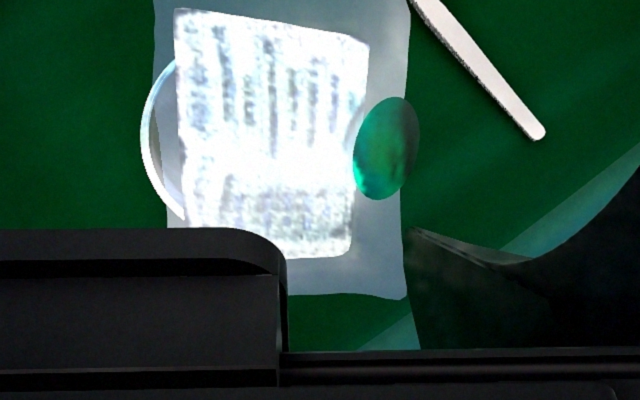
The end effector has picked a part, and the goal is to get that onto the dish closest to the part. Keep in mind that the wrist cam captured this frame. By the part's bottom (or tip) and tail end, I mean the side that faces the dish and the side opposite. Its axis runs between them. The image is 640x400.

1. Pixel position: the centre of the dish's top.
[248, 131]
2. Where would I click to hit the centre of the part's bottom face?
[285, 102]
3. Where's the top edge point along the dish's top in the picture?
[250, 27]
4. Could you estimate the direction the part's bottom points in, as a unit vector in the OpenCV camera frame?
[-0.04, -0.02, 1.00]
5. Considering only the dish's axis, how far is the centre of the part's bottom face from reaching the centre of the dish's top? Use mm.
Hard to tell from nearly end-on: about 24 to 46 mm. A look from the side would help.
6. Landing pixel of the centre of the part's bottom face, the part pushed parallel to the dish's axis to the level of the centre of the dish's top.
[289, 128]
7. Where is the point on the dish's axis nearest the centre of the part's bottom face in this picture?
[237, 107]
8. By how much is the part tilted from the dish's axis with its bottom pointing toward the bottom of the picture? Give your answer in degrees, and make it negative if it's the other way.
-9
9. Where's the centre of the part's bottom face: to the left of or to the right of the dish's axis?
Right
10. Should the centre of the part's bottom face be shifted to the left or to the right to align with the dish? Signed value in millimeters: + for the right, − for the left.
-13.8
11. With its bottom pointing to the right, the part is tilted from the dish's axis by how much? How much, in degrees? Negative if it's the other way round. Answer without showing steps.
-1
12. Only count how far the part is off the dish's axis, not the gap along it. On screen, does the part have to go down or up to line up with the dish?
Down
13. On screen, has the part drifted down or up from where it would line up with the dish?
Up
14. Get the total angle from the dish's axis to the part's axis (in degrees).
9°
